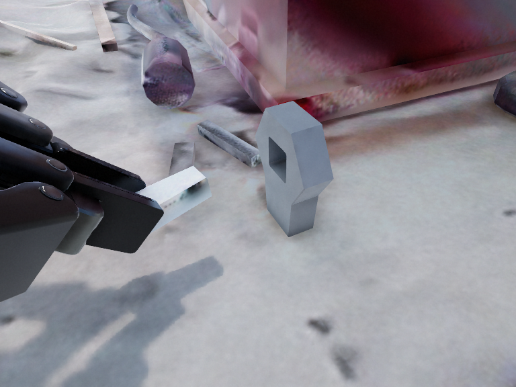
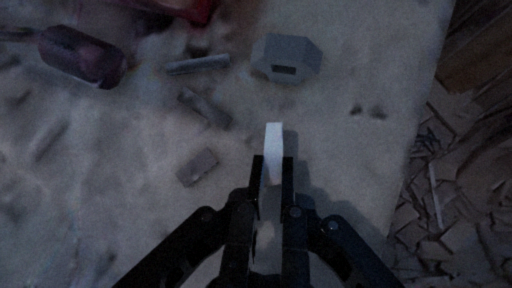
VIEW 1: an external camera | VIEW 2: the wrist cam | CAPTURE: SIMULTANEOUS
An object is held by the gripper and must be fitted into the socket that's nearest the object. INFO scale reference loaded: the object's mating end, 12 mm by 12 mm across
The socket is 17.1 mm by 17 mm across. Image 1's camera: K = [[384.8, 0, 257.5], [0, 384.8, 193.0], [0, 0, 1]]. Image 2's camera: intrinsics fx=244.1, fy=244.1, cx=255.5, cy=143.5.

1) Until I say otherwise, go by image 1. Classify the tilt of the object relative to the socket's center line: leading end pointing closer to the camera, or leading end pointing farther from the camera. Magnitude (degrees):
Farther, 2 degrees

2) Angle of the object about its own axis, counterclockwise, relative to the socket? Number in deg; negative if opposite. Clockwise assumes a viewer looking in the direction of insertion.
-3

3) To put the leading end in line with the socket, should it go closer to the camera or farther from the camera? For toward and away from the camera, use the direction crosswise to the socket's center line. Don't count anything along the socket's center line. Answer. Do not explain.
Farther

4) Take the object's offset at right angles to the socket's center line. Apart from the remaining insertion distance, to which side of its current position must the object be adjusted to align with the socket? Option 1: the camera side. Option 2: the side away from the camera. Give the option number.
2
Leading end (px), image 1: (203, 180)
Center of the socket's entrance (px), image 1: (277, 159)
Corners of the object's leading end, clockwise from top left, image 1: (194, 163), (206, 177), (212, 197), (200, 183)
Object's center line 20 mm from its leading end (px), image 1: (161, 202)
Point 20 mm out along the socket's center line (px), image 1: (237, 172)
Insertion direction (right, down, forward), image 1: [0.90, -0.31, 0.32]
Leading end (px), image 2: (274, 121)
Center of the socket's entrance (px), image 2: (283, 69)
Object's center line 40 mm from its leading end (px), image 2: (272, 179)
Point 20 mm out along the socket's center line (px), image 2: (278, 98)
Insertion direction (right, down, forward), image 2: [0.17, -0.98, -0.02]
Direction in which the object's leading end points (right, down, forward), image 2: [0.03, -0.99, -0.12]
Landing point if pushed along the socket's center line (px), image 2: (284, 69)
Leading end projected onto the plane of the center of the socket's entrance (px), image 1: (277, 157)

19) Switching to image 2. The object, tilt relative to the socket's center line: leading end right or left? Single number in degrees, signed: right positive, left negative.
-8
